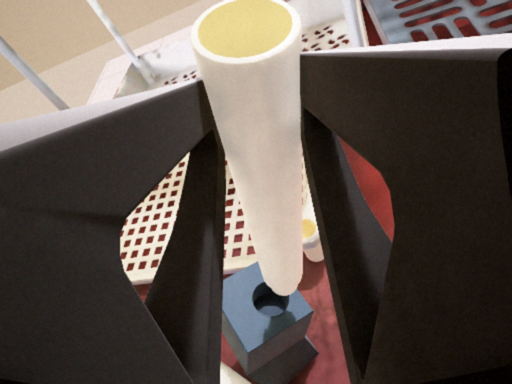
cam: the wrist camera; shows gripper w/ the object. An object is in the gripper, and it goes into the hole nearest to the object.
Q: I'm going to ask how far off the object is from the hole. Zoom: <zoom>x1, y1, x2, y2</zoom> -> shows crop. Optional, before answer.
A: <zoom>210, 180, 380, 350</zoom>
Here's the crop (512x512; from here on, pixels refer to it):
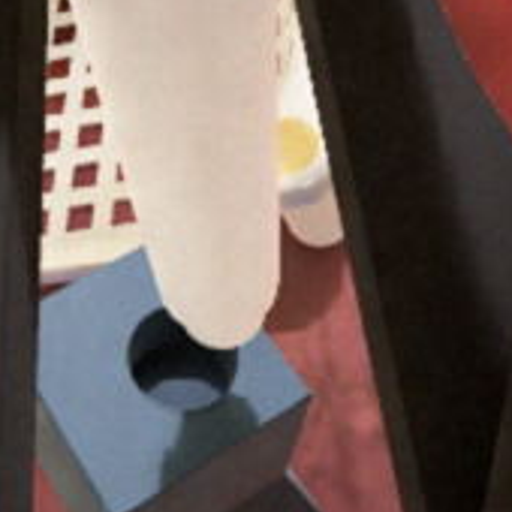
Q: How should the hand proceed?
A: Tilt the object's rear end 6 degrees to the right and 10 degrees further from the camera, pivoting on its leading end. Move the object 5.6 mm to the left and 1.1 mm further from the camera. Then push it straight in.
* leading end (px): (222, 304)
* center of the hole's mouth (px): (182, 355)
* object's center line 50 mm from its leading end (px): (203, 183)
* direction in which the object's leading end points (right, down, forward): [0.11, 0.52, 0.84]
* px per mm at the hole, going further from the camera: 5.1
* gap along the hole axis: 24.3 mm
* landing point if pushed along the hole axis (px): (211, 366)
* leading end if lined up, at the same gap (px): (190, 293)
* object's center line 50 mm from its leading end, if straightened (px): (252, 129)
